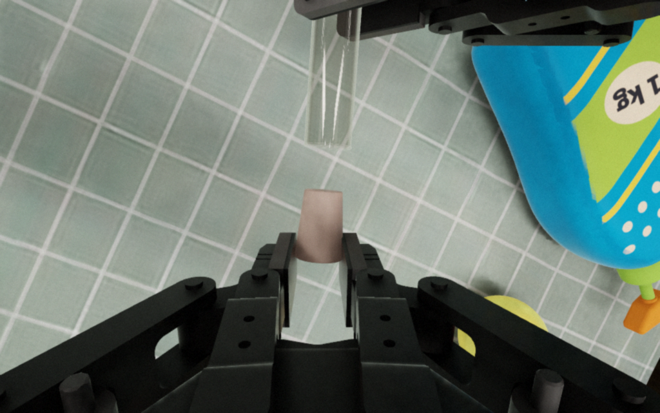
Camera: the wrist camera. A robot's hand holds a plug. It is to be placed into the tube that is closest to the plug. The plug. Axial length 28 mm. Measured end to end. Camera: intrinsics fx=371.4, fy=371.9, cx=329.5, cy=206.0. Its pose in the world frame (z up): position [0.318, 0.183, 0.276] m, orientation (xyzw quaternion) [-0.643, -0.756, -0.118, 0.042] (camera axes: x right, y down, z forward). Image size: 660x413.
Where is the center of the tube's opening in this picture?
[327, 147]
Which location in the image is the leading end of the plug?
[323, 190]
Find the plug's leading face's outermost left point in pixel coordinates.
[304, 188]
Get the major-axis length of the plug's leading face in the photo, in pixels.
39
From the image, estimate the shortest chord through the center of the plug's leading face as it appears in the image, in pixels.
2
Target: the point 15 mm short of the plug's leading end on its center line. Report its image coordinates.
[320, 227]
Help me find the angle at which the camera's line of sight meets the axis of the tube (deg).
87
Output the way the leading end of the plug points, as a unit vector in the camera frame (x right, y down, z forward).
[0.08, -0.99, -0.09]
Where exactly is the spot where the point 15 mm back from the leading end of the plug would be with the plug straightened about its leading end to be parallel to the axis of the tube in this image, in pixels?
[321, 227]
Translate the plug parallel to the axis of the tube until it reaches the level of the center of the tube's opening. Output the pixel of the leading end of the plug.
[326, 147]
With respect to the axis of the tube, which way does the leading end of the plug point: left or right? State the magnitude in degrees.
0°
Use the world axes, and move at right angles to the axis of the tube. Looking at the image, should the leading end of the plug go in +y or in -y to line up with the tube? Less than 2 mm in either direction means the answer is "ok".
ok
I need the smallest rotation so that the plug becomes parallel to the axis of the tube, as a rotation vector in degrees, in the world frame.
[0, 1, 0]
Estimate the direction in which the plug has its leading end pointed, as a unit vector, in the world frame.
[-1.00, -0.09, -0.02]
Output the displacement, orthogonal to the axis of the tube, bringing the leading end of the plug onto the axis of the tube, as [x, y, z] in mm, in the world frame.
[-0.1, 1.1, -3.7]
